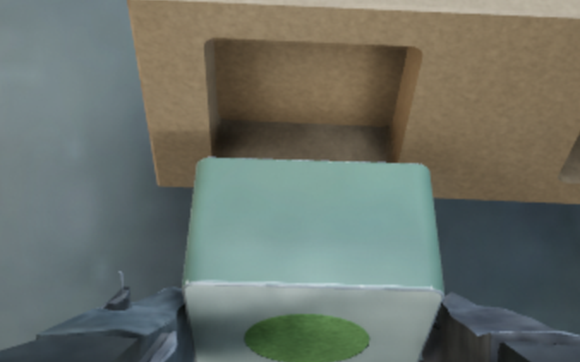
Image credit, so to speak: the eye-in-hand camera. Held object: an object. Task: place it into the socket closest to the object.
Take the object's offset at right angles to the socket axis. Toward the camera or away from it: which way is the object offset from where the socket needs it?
Away

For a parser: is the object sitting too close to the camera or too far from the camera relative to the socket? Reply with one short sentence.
It is too far from the camera.
